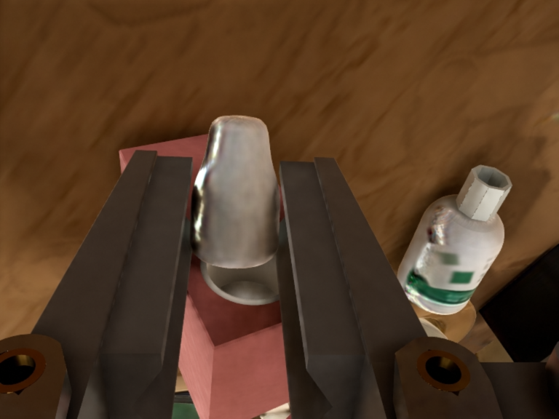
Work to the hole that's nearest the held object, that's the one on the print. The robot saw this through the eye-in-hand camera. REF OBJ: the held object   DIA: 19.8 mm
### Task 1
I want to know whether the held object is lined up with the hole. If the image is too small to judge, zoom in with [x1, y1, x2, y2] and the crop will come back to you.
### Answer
[90, 110, 340, 360]
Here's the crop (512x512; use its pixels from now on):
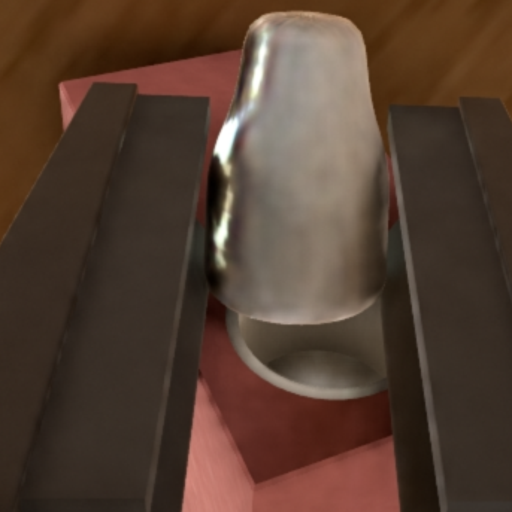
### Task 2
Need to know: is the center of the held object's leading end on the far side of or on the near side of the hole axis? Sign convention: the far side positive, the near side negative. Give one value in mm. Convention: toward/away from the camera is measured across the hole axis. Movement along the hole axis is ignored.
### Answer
-0.5
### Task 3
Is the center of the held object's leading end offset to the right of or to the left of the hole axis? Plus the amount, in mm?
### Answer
Left, 4.3 mm
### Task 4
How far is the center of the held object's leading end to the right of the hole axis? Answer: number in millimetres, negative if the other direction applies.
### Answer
-4.3
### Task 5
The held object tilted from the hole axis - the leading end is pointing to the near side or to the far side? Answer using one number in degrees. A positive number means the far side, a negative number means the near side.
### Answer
-22
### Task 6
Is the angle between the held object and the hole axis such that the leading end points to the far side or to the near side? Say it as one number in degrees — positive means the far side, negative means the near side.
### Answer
-22
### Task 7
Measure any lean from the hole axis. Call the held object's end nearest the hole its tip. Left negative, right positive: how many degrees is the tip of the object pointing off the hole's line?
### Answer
2°
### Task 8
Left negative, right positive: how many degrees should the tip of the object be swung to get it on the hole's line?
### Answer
-2°
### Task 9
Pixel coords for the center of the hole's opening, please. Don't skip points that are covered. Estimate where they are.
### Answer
(331, 317)
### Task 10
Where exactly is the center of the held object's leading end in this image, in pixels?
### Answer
(294, 291)
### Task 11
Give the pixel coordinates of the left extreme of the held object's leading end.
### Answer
(205, 285)
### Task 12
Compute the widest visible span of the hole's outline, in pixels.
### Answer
184 px
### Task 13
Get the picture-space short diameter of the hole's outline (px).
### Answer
135 px
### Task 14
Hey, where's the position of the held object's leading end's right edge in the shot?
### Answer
(382, 297)
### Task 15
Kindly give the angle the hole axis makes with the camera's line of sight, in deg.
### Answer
42°
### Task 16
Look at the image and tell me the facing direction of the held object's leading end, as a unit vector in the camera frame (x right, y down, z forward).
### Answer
[-0.08, 0.94, 0.33]
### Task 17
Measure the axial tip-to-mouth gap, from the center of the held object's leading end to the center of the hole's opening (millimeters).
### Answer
4.0 mm
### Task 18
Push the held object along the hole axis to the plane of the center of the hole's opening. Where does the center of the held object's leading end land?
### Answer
(292, 316)
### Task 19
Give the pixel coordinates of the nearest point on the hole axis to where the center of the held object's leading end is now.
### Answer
(334, 292)
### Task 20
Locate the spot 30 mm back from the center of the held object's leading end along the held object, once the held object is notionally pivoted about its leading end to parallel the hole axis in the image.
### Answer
(315, 66)
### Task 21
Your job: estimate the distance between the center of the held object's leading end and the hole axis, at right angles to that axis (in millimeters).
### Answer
4.4 mm
